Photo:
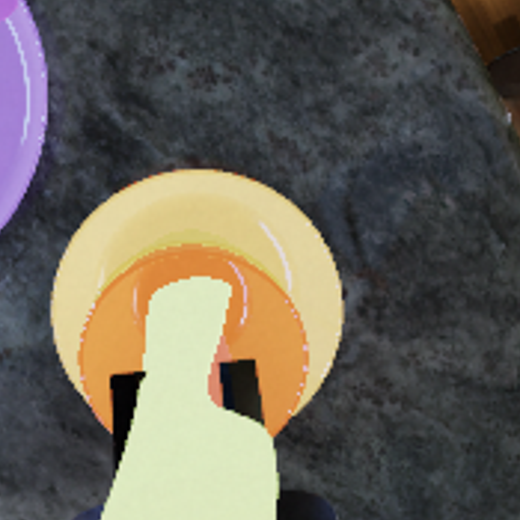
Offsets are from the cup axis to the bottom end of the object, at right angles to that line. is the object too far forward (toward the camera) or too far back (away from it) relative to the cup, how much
too far forward, 30.4 mm
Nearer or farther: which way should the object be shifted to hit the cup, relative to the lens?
Farther
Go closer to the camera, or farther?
Farther.
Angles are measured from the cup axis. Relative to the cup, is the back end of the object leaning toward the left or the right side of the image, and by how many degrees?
Toward the left side, 3 degrees
